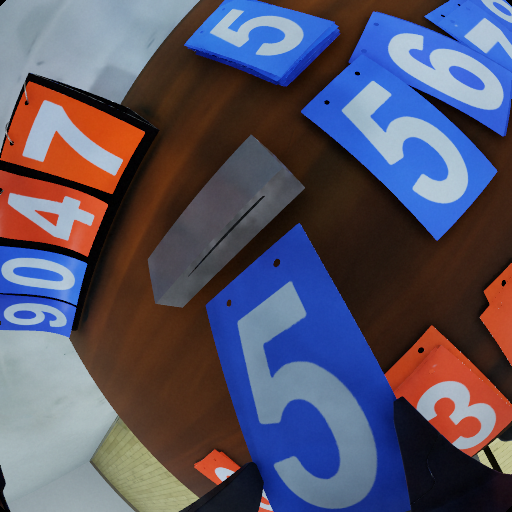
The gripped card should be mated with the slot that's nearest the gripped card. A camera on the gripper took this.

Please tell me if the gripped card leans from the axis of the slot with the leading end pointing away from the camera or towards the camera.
away
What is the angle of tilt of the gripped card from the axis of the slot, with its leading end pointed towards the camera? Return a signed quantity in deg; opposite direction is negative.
-4.4
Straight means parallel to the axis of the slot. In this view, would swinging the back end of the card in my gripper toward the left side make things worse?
Yes
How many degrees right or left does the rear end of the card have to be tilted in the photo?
3.3° right.
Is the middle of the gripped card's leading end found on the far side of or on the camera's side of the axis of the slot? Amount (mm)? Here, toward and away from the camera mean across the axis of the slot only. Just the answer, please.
3.8 mm to the camera's side
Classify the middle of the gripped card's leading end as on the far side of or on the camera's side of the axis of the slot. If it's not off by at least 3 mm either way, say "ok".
camera's side
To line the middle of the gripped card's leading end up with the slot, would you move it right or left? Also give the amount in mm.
6.0 mm left
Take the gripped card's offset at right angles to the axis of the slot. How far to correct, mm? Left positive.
6.0 mm
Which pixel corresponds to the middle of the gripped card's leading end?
[245, 268]
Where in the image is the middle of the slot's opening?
[221, 239]
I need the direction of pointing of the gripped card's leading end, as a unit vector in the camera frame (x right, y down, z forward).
[-0.32, -0.71, 0.62]
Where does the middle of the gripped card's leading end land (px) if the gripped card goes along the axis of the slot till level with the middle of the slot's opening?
[228, 232]
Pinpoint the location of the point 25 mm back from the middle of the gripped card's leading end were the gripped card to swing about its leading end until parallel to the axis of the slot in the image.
[263, 305]
